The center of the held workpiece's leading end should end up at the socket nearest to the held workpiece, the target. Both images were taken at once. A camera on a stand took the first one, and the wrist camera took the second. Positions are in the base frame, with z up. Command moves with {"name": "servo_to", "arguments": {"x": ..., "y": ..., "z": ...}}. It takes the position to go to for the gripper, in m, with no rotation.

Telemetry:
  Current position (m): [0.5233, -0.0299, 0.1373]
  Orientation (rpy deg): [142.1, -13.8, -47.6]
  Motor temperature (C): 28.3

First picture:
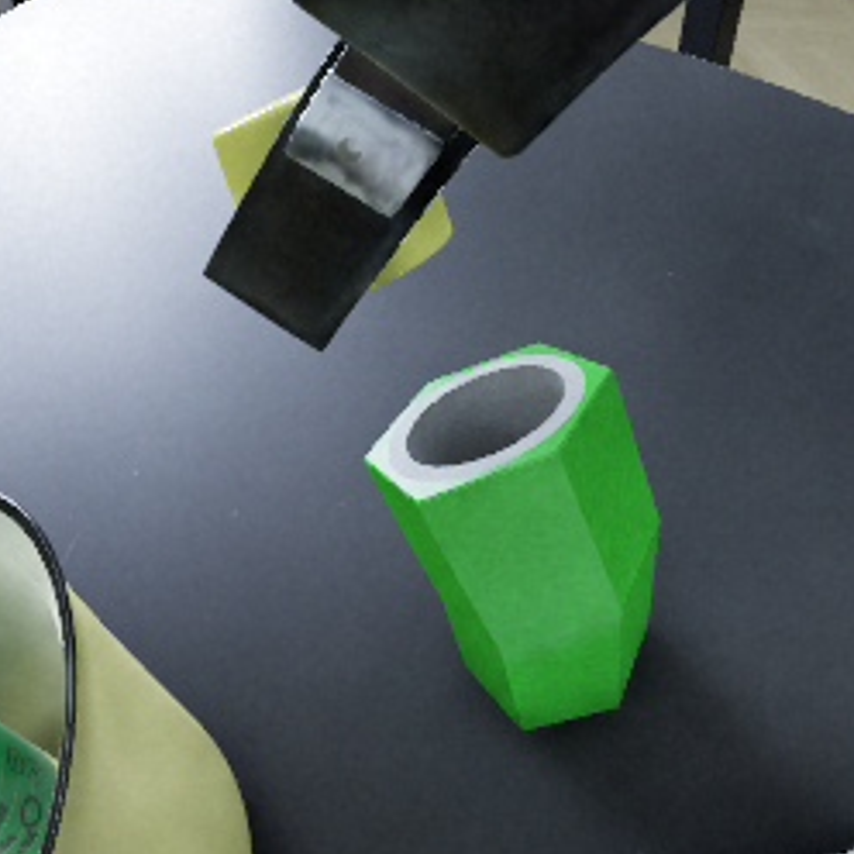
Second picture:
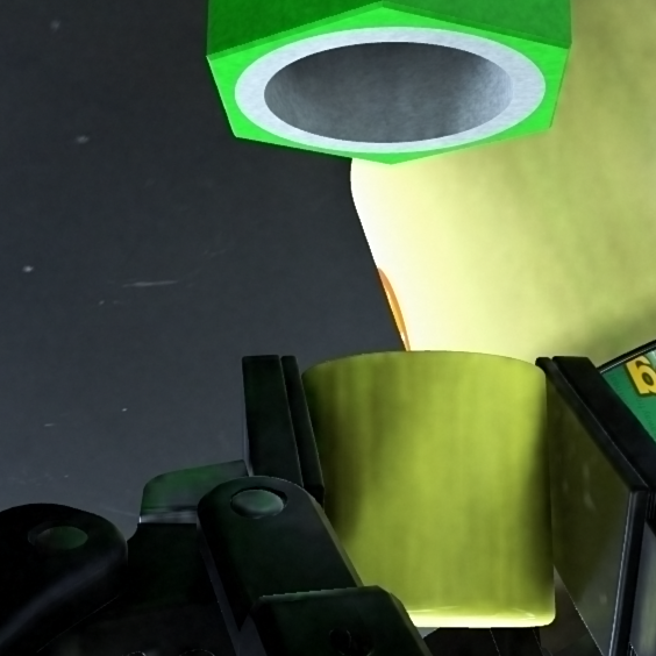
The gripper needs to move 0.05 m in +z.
{"name": "servo_to", "arguments": {"x": 0.5233, "y": -0.0299, "z": 0.1873}}
